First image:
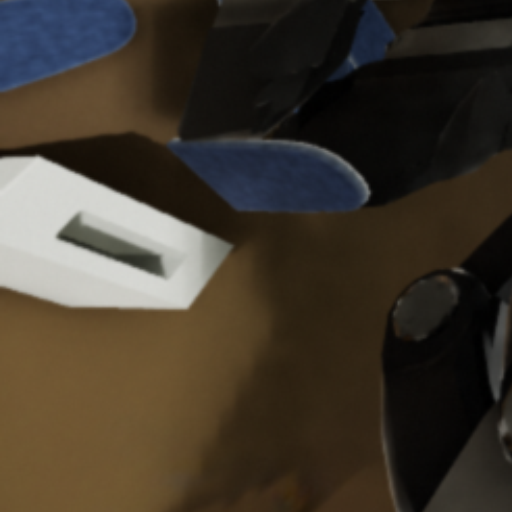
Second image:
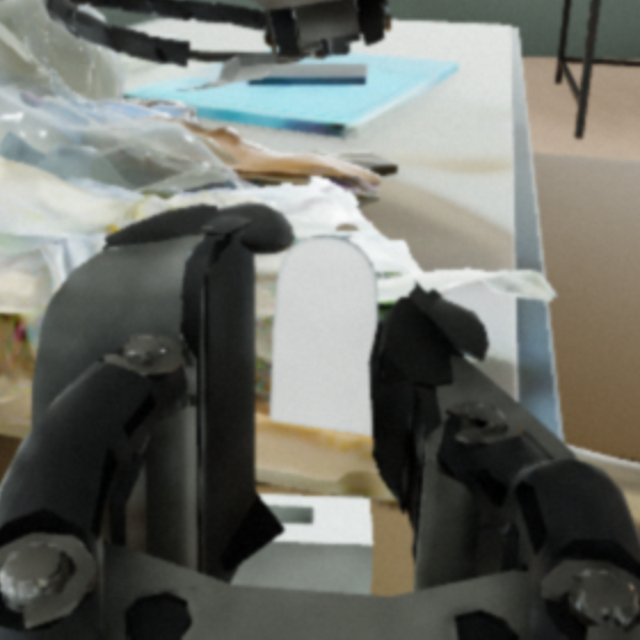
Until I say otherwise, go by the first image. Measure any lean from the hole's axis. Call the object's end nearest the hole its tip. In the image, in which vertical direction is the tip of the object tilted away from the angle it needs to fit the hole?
Up
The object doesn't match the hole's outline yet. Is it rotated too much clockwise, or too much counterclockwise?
It's rotated too much clockwise.
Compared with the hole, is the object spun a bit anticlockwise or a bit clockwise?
clockwise
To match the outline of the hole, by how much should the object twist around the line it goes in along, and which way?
Anticlockwise, 12.1°.
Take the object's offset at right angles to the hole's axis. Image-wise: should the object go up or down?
Down
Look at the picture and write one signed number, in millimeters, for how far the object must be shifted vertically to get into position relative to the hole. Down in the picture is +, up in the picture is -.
+13.3 mm
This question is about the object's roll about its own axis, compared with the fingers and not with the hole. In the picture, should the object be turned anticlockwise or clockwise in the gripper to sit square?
anticlockwise
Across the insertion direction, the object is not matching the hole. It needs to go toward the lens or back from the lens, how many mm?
Back from the lens, 7.4 mm.
